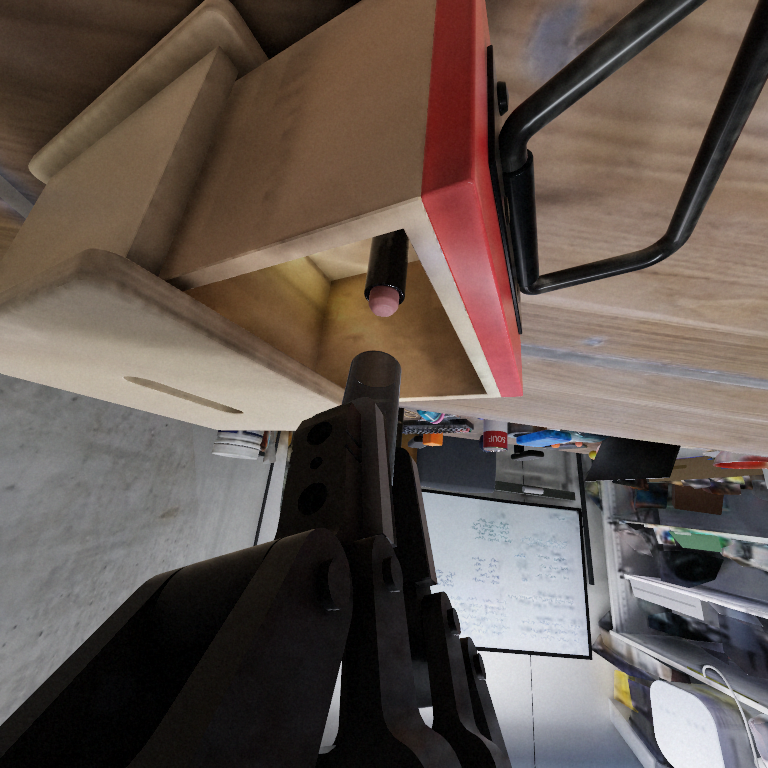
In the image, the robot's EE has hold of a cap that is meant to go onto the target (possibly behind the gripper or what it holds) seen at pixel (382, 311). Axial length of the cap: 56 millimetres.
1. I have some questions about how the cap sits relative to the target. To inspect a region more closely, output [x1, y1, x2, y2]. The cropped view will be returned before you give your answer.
[310, 290, 470, 450]
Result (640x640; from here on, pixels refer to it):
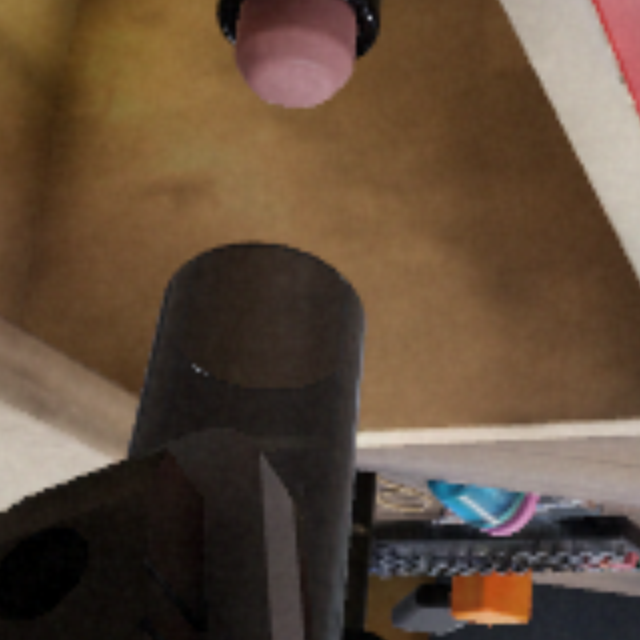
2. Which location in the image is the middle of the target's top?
(290, 87)
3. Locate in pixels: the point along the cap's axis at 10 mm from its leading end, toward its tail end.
(251, 401)
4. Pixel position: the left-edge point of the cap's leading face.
(161, 306)
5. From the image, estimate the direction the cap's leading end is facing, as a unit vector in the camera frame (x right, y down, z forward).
[0.09, -0.71, 0.69]
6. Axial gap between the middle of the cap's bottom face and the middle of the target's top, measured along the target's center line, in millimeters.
24 mm
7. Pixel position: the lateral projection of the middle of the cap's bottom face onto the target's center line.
(262, 318)
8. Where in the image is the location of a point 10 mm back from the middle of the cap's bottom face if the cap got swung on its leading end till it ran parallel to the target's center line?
(250, 426)
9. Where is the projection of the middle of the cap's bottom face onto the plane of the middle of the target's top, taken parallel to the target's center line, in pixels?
(291, 90)
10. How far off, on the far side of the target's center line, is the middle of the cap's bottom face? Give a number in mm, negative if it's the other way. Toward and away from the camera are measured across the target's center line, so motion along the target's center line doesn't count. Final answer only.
1
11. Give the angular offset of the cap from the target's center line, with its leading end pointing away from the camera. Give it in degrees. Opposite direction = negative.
25
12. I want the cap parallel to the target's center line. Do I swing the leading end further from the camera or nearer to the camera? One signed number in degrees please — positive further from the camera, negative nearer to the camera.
-25
